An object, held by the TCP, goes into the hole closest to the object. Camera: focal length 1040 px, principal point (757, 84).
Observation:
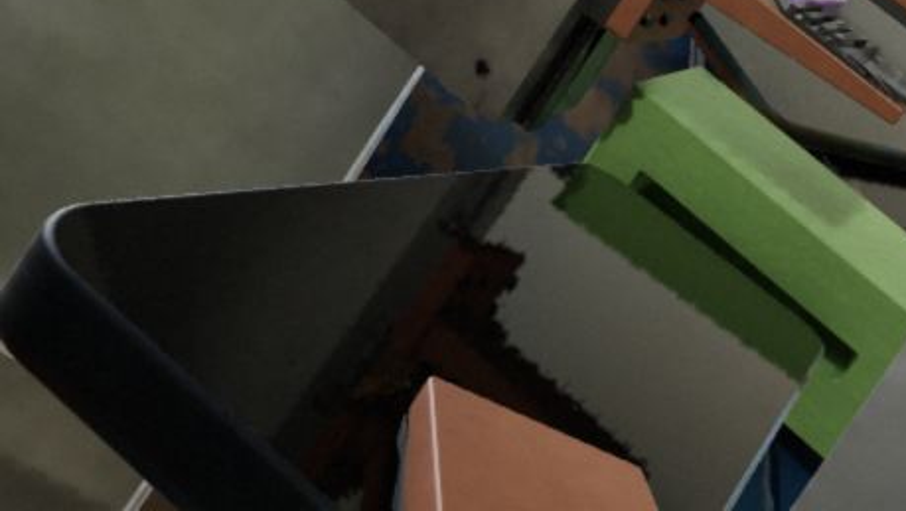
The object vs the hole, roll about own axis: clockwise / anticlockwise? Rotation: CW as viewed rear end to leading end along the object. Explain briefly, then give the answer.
Across its leading end, its midline runs from (601, 189) to (800, 343)
Matched to the hole, that would run from (604, 185) to (797, 347)
So it's rolled about 3° anticlockwise
So: anticlockwise

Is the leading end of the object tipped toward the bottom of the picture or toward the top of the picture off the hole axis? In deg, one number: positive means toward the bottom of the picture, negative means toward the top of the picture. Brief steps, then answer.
Leading end at (699, 264)
50 mm back along its center line: (638, 295)
If it were straight, that would be at (602, 333)
The difference has a component of 39.8 px toward the top of the picture
At about 4.78 px/mm, that's 39.8 / 4.78 = 8.3 mm
Its rear end leans asin(8.3 / 50) = 10° that way, so its leading end points toward the bottom of the picture
So: 10

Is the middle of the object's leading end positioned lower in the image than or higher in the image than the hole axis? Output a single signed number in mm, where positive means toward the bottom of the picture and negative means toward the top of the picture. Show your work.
Leading end at (699, 264), hole at (735, 274)
Gap along the axis ≈ 14.9 mm
Pushed straight in, it lands at (721, 248)
Its miss has a component of 24.3 px toward the top of the picture
Scale that way ≈ 3.72 px/mm
Offset = 24.3 / 3.72 = 6.5 mm
So: -6.5

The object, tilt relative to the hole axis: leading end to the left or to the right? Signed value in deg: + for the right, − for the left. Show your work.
Leading end at (699, 264)
50 mm back along its center line: (638, 295)
If it were straight, that would be at (602, 333)
The difference has a component of 33.7 px to the right
At about 4.48 px/mm, that's 33.7 / 4.48 = 7.5 mm
Its rear end leans asin(7.5 / 50) = 9° that way, so its leading end points to the left
So: -9
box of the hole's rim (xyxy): [619, 168, 860, 385]
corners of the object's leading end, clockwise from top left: (613, 173), (813, 326), (788, 360), (590, 206)
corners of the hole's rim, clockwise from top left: (640, 168), (860, 355), (835, 385), (619, 199)
